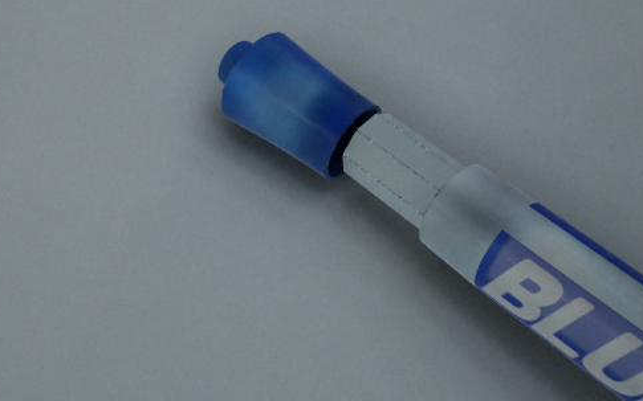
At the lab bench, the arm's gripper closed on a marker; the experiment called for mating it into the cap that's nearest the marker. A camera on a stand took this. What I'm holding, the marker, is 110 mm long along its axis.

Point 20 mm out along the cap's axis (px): (446, 207)

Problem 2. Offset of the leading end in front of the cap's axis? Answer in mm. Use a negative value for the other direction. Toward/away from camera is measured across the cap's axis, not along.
0.6
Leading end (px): (366, 142)

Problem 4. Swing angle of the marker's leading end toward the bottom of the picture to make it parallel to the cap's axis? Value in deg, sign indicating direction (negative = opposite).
2
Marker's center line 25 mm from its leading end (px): (480, 225)
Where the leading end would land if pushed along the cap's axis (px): (357, 136)
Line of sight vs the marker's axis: 65°
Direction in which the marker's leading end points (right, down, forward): [-0.66, -0.52, 0.53]
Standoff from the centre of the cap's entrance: 2.1 mm
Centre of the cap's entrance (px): (353, 143)

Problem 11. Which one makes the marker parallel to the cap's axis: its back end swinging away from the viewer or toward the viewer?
Away

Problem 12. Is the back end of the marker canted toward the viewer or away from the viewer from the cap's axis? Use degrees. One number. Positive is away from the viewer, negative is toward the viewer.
-6
